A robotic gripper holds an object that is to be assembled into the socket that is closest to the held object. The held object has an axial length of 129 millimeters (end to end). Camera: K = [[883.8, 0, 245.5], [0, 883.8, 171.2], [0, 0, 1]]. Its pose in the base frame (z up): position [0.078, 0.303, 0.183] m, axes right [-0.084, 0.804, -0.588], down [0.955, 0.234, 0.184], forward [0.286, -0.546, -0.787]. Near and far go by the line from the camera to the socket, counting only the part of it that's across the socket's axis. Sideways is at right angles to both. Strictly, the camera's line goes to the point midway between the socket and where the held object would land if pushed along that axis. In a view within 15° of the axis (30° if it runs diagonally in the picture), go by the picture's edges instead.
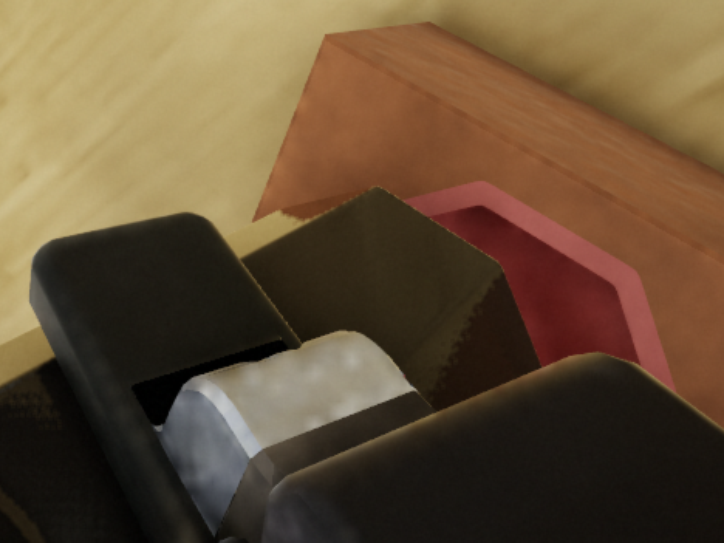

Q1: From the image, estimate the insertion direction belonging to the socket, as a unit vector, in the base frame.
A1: [0.00, 0.00, -1.00]
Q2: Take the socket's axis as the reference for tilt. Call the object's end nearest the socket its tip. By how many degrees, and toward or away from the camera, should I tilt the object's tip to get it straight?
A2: 12 degrees, away from the camera.
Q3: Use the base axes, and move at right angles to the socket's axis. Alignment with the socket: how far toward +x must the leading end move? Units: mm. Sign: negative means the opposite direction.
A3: +11.1
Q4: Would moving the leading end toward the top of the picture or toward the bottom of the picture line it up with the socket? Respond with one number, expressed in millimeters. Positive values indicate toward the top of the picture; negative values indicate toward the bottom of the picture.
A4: -12.7
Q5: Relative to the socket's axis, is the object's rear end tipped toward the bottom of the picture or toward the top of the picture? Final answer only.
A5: Down
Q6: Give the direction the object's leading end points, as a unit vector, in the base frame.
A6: [-0.20, 0.07, -0.98]
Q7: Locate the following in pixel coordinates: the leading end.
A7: [390, 339]
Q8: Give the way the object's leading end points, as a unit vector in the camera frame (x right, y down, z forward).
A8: [0.65, -0.36, 0.67]
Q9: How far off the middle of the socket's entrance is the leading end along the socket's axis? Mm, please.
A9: 17.7 mm
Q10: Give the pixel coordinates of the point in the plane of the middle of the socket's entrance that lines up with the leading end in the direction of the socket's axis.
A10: [436, 305]
